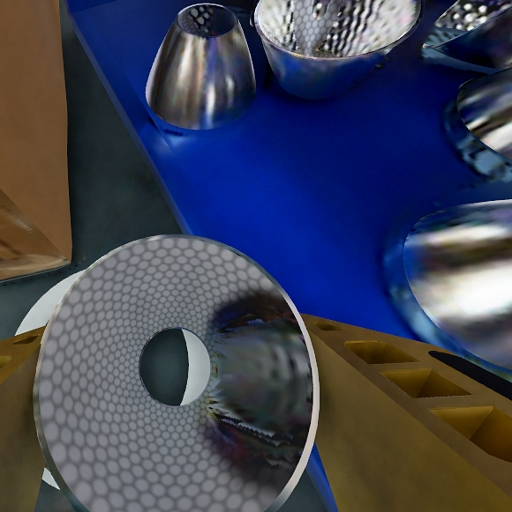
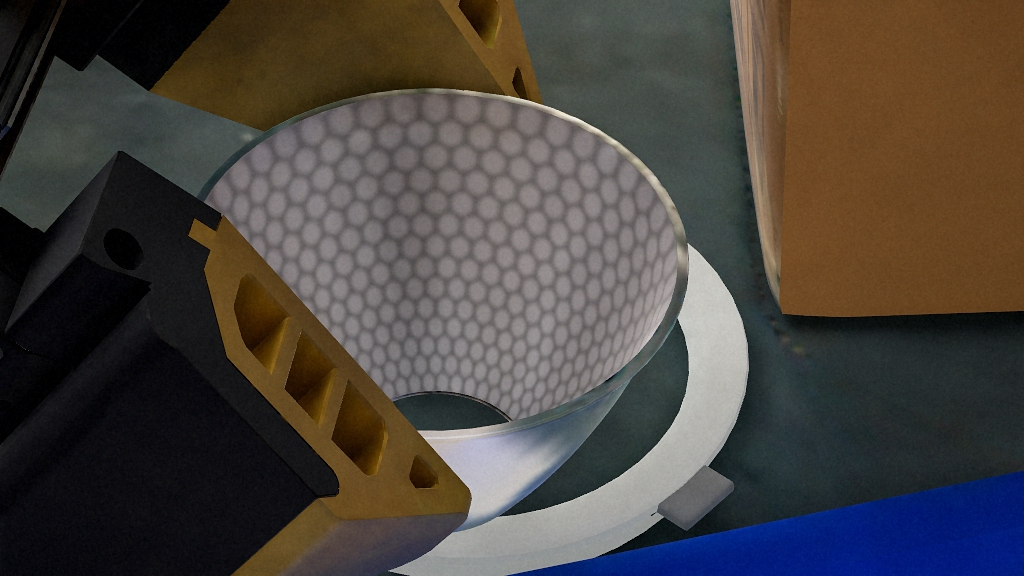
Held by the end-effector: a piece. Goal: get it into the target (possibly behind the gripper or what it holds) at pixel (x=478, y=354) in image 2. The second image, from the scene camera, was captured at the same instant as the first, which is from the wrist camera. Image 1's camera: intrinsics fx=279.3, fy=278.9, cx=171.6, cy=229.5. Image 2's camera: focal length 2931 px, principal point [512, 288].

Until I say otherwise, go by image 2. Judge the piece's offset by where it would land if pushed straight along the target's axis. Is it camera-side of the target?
Yes.
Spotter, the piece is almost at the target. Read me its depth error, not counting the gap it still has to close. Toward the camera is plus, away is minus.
+27.8 mm
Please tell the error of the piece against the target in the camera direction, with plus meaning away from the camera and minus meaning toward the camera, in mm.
-27.8 mm
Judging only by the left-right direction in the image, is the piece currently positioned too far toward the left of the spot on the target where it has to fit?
Yes
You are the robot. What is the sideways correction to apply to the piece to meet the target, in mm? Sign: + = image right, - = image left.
+8.4 mm
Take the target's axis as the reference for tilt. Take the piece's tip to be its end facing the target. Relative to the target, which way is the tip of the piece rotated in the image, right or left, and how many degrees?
Left, 3.0 degrees
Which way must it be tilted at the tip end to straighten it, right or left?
right
